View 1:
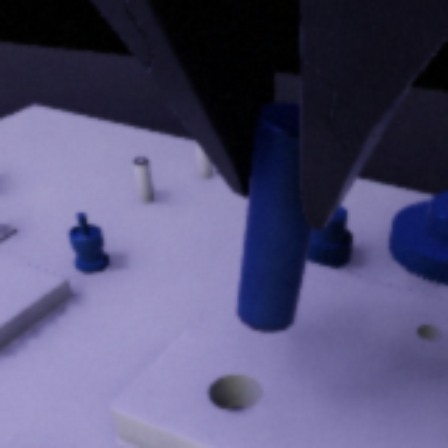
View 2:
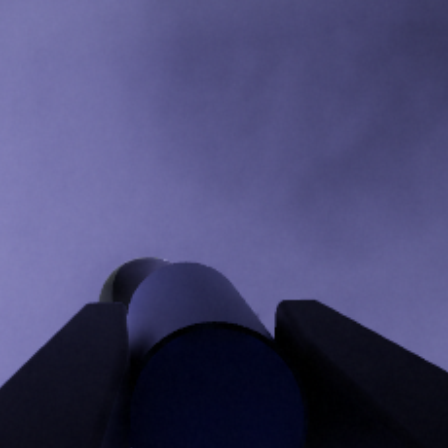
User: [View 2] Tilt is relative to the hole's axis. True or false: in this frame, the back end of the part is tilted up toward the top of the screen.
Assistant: True

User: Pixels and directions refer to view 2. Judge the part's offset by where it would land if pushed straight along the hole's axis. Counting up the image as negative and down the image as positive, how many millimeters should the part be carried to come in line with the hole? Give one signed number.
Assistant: +3.8 mm

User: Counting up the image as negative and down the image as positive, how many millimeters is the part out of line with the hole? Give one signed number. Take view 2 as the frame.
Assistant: -3.8 mm

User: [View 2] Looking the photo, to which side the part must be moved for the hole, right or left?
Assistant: Left

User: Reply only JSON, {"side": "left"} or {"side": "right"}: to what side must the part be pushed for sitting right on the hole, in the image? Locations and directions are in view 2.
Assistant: {"side": "left"}

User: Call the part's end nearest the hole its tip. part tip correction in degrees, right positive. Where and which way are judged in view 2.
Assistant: 8

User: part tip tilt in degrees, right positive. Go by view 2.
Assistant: -8

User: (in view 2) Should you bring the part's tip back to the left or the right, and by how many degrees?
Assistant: The right, 8°
